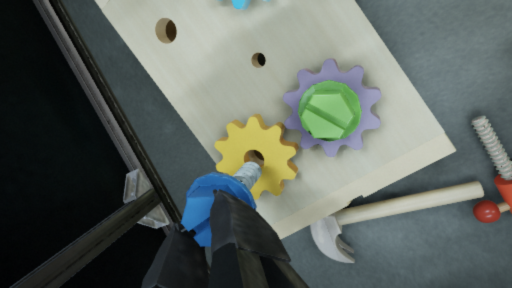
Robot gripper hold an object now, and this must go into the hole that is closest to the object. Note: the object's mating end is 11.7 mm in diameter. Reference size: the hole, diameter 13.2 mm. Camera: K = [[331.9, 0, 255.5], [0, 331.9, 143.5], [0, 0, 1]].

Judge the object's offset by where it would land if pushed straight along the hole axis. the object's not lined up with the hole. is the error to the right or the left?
to the right
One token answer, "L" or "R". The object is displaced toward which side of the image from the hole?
R
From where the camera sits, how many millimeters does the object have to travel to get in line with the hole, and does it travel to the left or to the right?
5.3 mm, to the left
